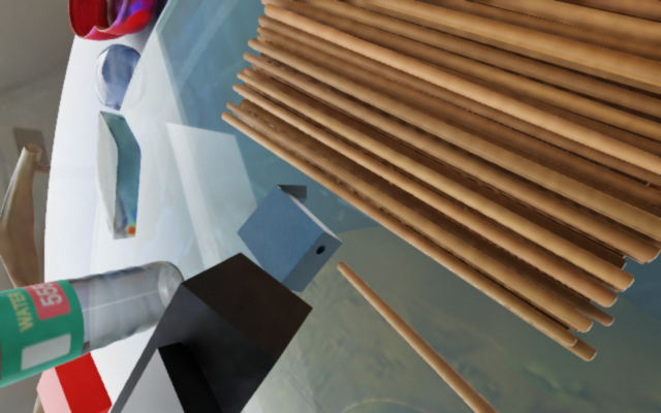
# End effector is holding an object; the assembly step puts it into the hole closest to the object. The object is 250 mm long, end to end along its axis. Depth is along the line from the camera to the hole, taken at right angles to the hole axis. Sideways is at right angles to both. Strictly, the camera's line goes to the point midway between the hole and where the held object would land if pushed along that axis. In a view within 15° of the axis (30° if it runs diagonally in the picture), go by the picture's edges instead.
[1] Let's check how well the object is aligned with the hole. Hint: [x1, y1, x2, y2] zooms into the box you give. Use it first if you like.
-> [270, 210, 380, 320]
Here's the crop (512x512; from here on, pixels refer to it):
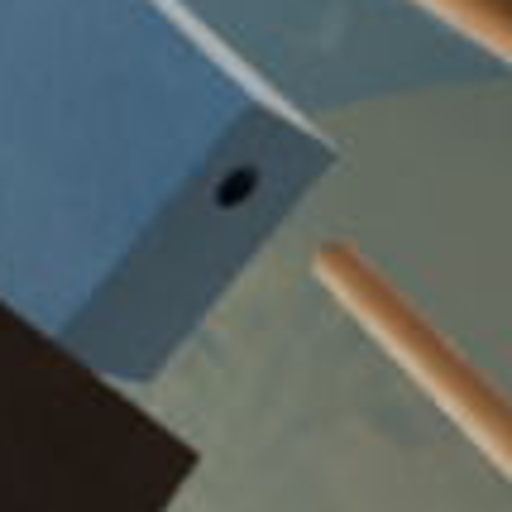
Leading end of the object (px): (325, 253)
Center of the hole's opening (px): (238, 185)
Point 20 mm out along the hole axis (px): (339, 288)
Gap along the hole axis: 13.8 mm
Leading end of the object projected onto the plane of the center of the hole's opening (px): (257, 184)
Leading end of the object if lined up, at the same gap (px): (306, 255)
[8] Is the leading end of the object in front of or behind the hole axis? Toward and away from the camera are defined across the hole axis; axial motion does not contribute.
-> Behind
